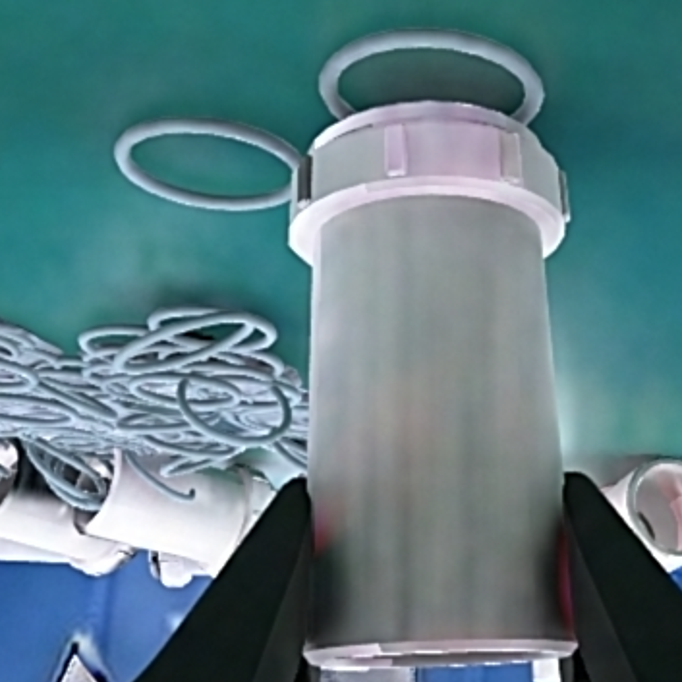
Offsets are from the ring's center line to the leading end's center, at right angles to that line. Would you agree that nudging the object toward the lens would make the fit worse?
No

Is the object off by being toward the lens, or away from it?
Away from the lens, 8.3 mm.

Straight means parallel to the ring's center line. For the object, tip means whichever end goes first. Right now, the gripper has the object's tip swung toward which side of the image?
Left

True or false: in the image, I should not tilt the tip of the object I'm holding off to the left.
True
